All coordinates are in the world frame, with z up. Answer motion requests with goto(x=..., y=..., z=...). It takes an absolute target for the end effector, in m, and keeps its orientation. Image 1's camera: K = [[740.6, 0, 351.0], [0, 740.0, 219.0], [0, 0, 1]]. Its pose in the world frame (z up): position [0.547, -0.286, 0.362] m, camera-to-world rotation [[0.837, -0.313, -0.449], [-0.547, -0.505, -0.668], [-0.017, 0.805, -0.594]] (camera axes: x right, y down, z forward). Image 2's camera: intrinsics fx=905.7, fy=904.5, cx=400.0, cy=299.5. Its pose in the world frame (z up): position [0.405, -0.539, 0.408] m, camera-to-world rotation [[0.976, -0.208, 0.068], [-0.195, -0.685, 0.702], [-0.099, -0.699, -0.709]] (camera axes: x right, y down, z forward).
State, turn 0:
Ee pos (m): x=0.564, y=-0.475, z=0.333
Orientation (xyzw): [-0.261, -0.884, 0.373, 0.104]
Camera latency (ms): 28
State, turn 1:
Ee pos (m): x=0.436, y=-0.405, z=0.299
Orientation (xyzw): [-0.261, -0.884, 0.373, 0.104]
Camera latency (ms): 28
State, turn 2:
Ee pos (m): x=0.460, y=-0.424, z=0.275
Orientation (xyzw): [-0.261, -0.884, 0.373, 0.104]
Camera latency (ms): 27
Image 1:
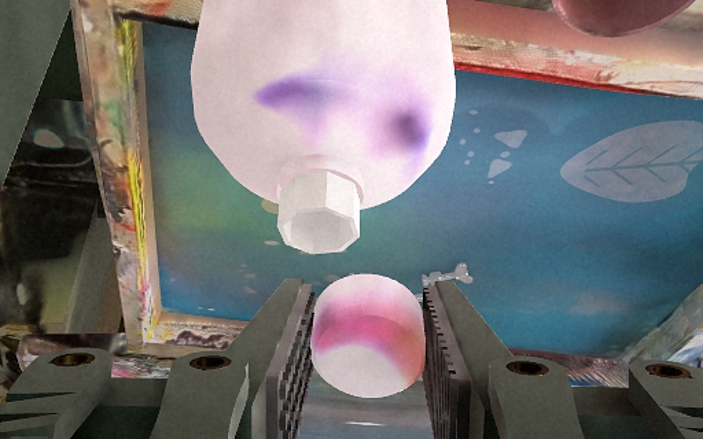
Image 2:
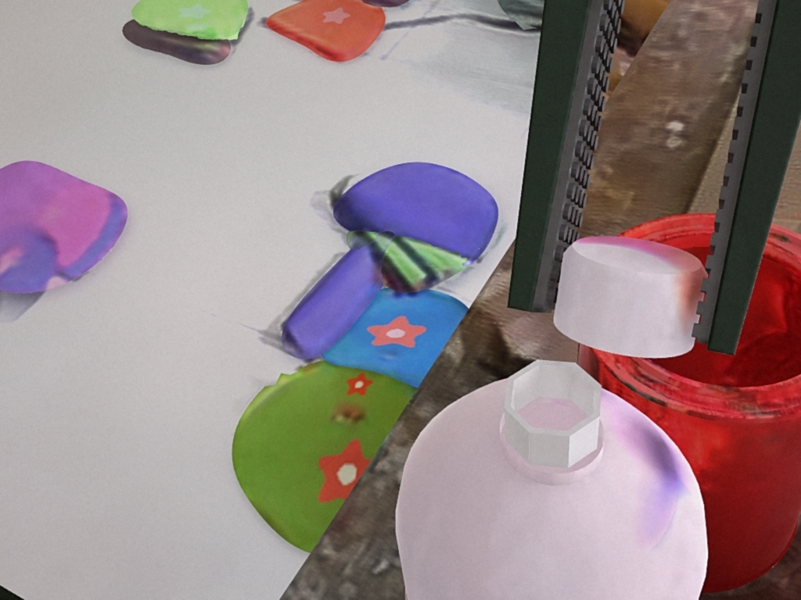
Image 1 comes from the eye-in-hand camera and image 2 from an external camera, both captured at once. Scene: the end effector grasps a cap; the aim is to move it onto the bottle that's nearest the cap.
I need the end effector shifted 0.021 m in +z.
goto(x=0.460, y=-0.424, z=0.296)

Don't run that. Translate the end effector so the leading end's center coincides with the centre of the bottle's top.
goto(x=0.449, y=-0.416, z=0.248)

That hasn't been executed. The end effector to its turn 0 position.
goto(x=0.564, y=-0.475, z=0.333)
